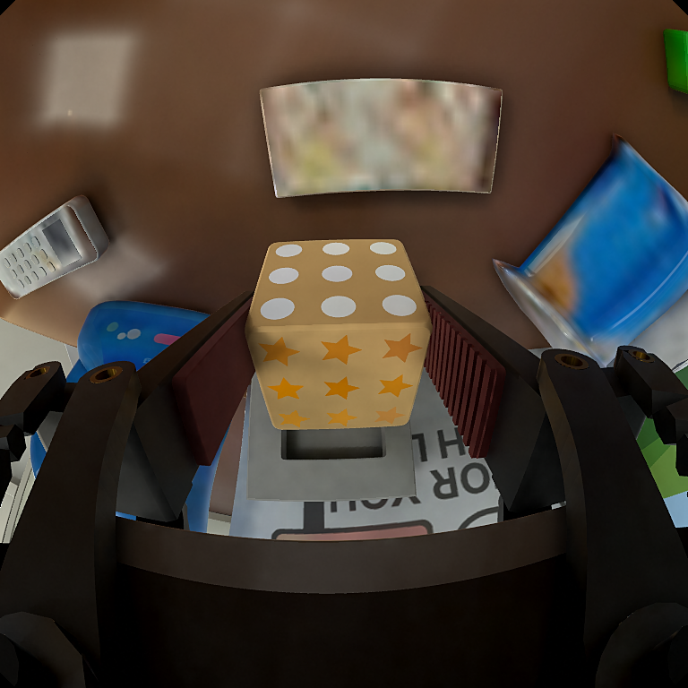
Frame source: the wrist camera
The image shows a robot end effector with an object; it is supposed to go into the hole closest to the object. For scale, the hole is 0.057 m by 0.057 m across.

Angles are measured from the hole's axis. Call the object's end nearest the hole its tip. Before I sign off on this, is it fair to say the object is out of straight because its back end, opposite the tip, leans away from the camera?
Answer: Yes

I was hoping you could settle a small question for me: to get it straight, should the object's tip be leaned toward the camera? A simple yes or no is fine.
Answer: No

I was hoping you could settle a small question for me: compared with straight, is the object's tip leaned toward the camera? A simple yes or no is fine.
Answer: Yes

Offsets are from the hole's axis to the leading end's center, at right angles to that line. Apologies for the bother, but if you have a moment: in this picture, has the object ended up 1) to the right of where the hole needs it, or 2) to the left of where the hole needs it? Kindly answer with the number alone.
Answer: 1

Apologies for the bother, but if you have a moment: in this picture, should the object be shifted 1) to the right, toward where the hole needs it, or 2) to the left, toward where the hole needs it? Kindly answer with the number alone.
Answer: 2

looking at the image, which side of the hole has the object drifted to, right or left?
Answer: right

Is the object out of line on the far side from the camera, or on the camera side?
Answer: On the far side from the camera, 4.8 mm.

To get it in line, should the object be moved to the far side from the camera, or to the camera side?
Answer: To the camera side, 4.8 mm.

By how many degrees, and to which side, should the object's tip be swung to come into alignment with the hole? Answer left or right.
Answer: 2 degrees, right
